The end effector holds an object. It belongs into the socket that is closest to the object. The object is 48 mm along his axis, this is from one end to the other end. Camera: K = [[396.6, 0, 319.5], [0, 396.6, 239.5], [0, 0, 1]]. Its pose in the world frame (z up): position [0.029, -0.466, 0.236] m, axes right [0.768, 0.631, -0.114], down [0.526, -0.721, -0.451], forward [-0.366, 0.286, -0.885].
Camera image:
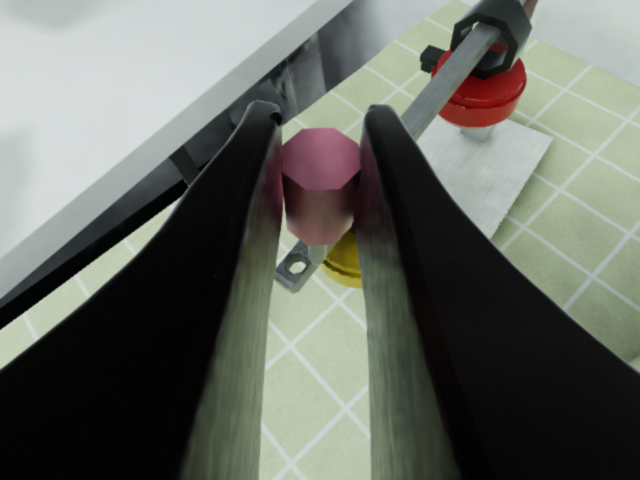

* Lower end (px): [316, 262]
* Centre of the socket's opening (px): [295, 263]
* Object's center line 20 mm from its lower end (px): [318, 229]
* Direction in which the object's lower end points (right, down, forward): [-0.02, 0.47, 0.88]
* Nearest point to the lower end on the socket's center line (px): [289, 249]
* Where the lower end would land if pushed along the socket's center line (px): [320, 276]
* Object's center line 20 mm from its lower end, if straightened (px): [307, 230]
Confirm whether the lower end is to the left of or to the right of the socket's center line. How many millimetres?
6.2 mm right
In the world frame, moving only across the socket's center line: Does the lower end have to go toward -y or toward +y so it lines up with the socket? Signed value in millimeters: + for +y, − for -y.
-1.5
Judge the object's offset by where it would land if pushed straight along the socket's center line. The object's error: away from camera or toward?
Toward the camera.
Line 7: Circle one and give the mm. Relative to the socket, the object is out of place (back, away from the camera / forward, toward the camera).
Forward, toward the camera, 7.3 mm
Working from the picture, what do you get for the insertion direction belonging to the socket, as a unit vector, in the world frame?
[0.00, 0.00, -1.00]
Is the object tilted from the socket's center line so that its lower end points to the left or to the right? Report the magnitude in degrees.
7.6° left
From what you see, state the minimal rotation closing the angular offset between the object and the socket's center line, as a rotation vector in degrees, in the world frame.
[6, -6, 0]
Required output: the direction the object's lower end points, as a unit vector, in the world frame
[-0.10, -0.10, -0.99]
